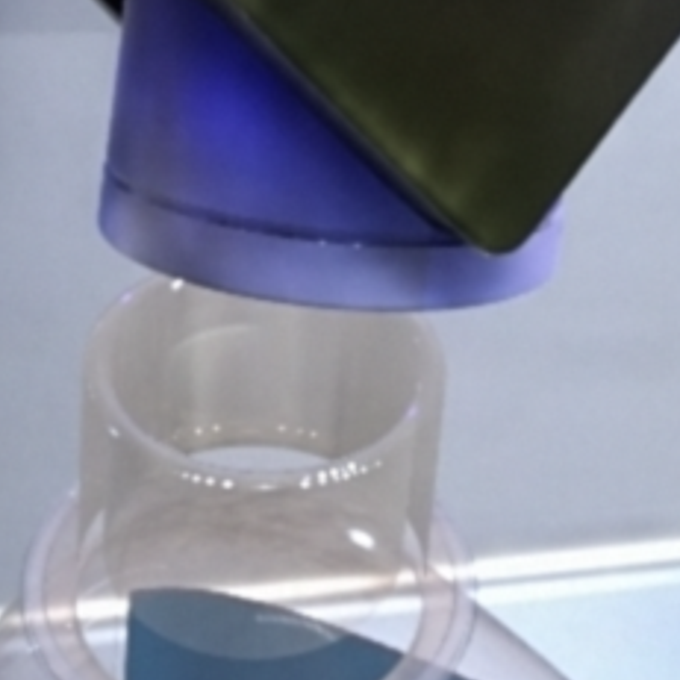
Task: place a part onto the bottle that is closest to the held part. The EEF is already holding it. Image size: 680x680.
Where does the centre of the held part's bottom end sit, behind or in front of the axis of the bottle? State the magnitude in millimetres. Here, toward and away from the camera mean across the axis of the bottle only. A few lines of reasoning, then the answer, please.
Lower end at (328, 241), bottle at (265, 360)
Gap along the axis ≈ 11.5 mm
Pushed straight on, it lands at (317, 381)
Its miss has a component of 18.8 px toward the viewer
Scale that way ≈ 9.54 px/mm
Offset = 18.8 / 9.54 = 2.0 mm
So: In front, 2.0 mm
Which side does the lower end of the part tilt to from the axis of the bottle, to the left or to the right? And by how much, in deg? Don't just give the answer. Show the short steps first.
Lower end at (328, 241)
10 mm back along its center line: (344, 92)
If it were straight, that would be at (338, 112)
The difference has a component of 5.4 px to the right
At about 15.21 px/mm, that's 5.4 / 15.21 = 0.4 mm
Its rear end leans asin(0.4 / 10) = 2° that way, so its lower end points to the left
So: Left, 2 degrees
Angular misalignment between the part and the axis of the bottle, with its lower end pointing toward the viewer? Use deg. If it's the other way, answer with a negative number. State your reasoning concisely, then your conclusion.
If it were straight, the part would be seen about 55° from end-on
It's seen about 75° from end-on
Its rear end leans 75 - 55 = 20° away from the viewer, so its lower end points toward the viewer
So: 20
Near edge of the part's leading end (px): (330, 311)
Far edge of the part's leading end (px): (326, 185)
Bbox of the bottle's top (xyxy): [82, 251, 445, 489]
